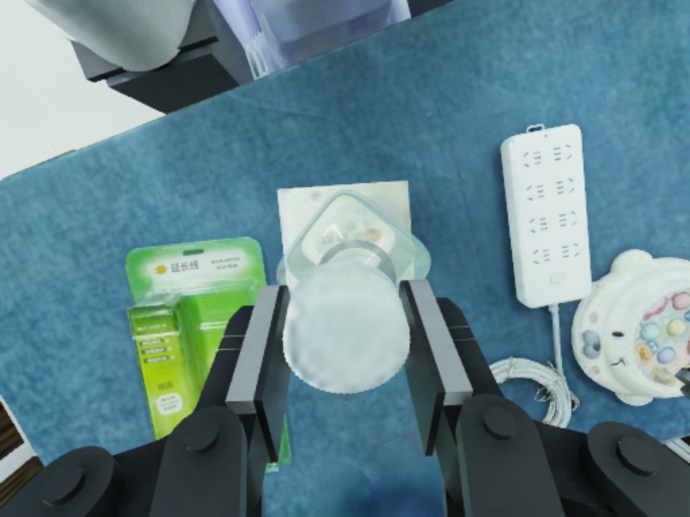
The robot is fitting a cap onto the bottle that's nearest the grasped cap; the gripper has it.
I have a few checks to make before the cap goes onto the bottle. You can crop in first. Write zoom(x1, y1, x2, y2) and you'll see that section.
zoom(230, 190, 430, 390)
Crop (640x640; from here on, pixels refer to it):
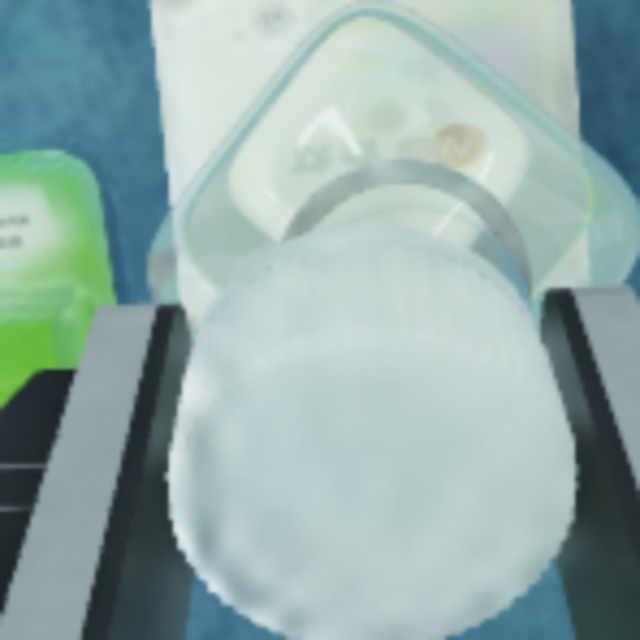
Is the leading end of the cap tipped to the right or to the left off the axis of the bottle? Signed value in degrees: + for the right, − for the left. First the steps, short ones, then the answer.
Leading end at [367, 379]
10 mm back along its center line: [371, 447]
If it were straight, that would be at [369, 418]
The difference has a component of 2.1 px to the right
At about 12.17 px/mm, that's 2.1 / 12.17 = 0.2 mm
Its back end leans asin(0.2 / 10) = 1° that way, so its leading end points to the left
Answer: -1
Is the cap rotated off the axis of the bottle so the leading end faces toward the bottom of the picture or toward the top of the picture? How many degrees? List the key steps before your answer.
Leading end at [367, 379]
10 mm back along its center line: [371, 447]
If it were straight, that would be at [369, 418]
The difference has a component of 31.0 px toward the bottom of the picture
At about 11.5 px/mm, that's 31.0 / 11.5 = 2.7 mm
Its back end leans asin(2.7 / 10) = 16° that way, so its leading end points toward the top of the picture
Answer: 16° up
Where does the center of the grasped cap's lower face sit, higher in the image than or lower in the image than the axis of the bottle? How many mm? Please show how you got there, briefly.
Leading end at [367, 379], bottle at [402, 288]
Gap along the axis ≈ 35.1 mm
Pushed straight on, it lands at [363, 288]
Its miss has a component of 0.5 px toward the top of the picture
Scale that way ≈ 7.93 px/mm
Offset = 0.5 / 7.93 = 0.1 mm
Answer: 0.1 mm higher
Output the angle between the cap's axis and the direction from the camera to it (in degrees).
34
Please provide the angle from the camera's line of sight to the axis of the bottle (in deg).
14
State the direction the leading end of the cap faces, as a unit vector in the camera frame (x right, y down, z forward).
[-0.03, -0.43, 0.90]
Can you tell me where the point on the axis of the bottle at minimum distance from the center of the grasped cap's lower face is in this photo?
[419, 379]
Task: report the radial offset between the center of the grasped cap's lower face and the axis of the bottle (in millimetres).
4.8
